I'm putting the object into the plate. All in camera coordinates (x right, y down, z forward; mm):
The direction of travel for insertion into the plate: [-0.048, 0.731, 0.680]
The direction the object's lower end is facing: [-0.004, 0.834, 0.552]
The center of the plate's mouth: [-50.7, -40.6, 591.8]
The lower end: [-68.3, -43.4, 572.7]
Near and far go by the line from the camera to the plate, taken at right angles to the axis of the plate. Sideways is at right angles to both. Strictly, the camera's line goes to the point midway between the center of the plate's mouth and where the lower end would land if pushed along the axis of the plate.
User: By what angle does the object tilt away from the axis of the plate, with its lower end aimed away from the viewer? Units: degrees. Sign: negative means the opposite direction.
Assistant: -10

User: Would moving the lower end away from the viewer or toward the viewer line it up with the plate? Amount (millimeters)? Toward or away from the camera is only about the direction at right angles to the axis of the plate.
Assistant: away, 10.2 mm

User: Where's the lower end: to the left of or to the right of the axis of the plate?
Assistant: left

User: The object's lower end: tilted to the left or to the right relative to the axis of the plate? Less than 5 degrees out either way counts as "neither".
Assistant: neither
